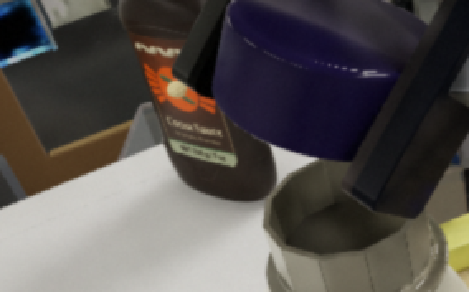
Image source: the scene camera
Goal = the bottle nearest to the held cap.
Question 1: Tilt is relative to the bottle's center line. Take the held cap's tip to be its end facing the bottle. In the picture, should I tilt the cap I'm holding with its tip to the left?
No
